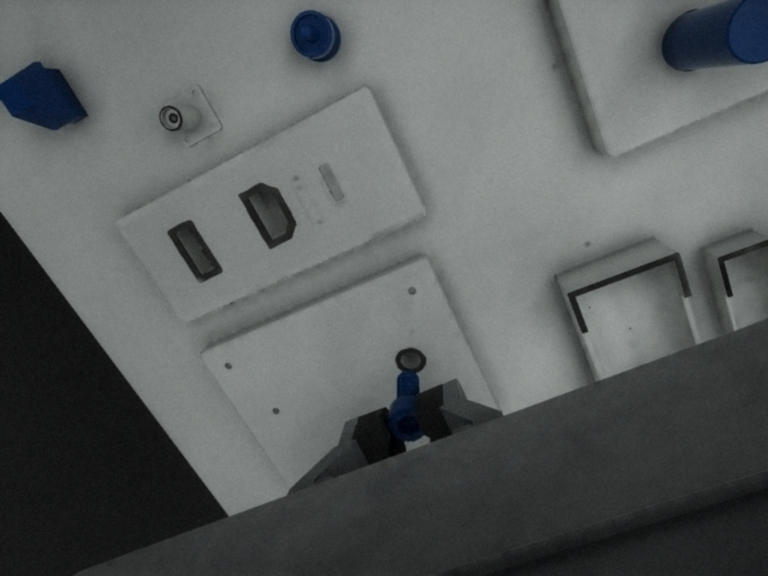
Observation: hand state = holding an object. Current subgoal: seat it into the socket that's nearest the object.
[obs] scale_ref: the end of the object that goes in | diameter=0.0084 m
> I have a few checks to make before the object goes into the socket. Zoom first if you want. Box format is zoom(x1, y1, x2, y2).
zoom(290, 320, 450, 480)
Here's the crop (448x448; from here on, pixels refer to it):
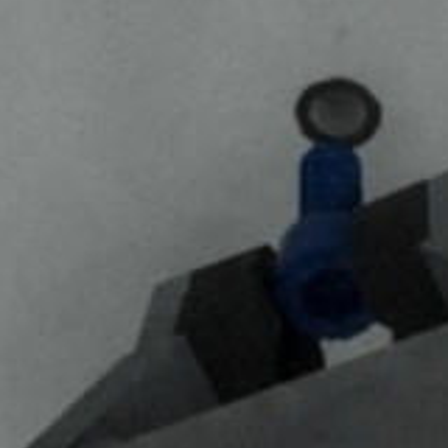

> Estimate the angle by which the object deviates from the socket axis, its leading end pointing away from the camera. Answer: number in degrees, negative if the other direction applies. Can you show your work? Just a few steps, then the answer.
Leading end at (330,166)
20 mm back along its center line: (330,252)
If it were straight, that would be at (321,257)
The difference has a component of 5.5 px toward the camera
At about 6.85 px/mm, that's 5.5 / 6.85 = 0.8 mm
Its rear end leans asin(0.8 / 20) = 2° that way, so its leading end points away from the camera
So: 2

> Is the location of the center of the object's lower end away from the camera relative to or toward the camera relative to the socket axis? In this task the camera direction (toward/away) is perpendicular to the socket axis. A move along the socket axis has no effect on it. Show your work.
Leading end at (330,166), socket at (337,114)
Gap along the axis ≈ 22.1 mm
Pushed straight in, it lands at (338,86)
Its miss has a component of 28.1 px toward the camera
Scale that way ≈ 5.78 px/mm
Offset = 28.1 / 5.78 = 4.9 mm
So: toward
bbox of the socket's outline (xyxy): [309, 89, 366, 140]
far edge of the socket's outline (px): (335,139)
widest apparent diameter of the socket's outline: 58 px
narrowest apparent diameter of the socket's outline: 50 px
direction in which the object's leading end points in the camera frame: [0.05, -0.34, 0.94]
